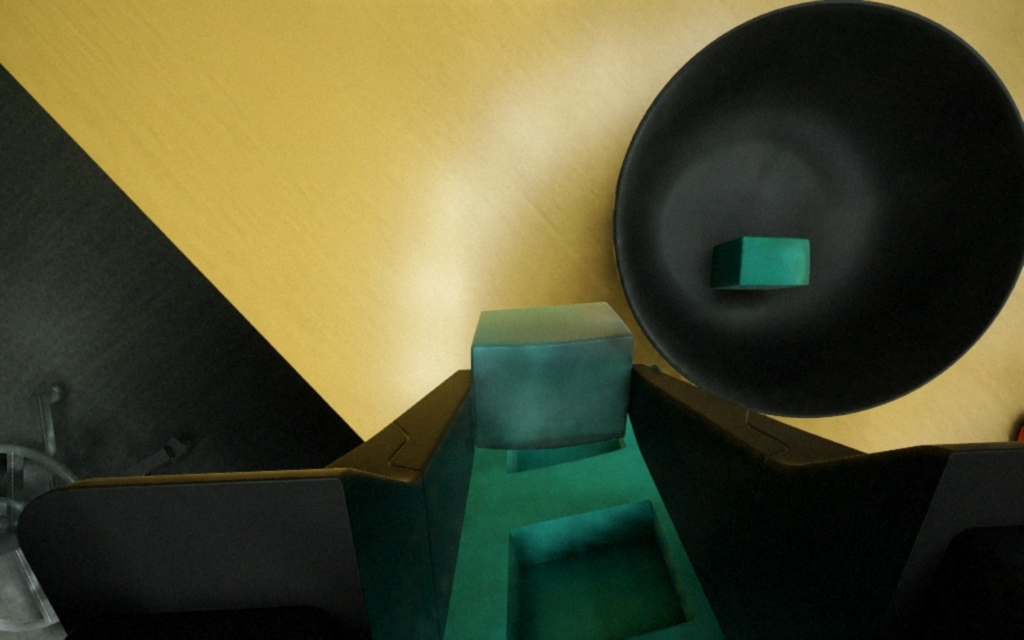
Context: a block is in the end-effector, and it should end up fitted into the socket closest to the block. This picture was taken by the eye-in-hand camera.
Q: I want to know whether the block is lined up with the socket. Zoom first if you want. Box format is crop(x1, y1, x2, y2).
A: crop(330, 120, 850, 640)
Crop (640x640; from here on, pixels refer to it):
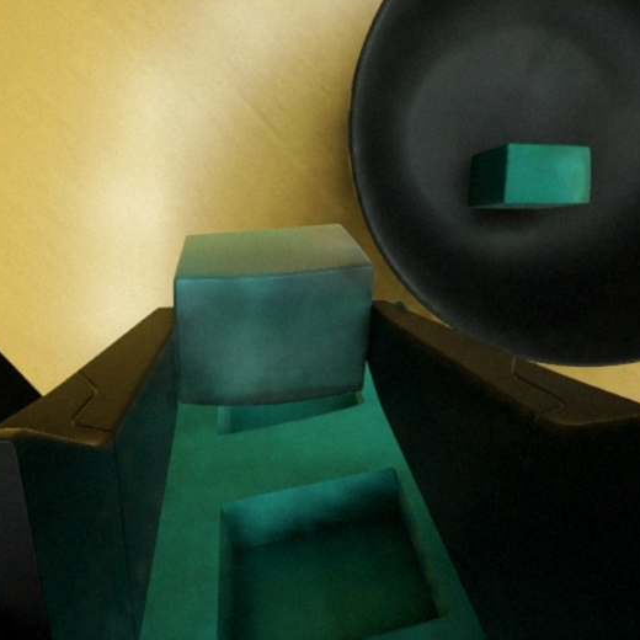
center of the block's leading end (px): x=266, y=366
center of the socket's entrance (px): x=317, y=551
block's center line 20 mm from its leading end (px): x=265, y=288
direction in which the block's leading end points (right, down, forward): [0.04, 0.95, 0.31]
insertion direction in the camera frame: [0.23, 0.91, 0.35]
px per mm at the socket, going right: 4.5
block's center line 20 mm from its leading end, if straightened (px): x=248, y=292
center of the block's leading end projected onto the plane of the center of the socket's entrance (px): x=294, y=478

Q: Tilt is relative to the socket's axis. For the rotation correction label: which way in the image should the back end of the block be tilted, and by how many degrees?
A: Left, 12°

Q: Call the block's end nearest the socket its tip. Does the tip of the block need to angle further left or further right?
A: Further right

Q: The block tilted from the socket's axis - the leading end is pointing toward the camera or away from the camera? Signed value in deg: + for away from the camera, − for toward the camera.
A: -2

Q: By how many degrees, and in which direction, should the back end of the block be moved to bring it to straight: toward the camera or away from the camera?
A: 2°, toward the camera

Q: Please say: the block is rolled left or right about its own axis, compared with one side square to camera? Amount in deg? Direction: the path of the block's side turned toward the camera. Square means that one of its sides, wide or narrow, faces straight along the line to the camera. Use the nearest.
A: 5° right

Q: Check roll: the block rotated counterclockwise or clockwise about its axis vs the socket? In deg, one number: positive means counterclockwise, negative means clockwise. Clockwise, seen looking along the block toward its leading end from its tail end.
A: +1

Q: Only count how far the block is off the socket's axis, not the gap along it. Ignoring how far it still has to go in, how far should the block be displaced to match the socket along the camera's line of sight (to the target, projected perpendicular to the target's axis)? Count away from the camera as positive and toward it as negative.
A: -22.0 mm
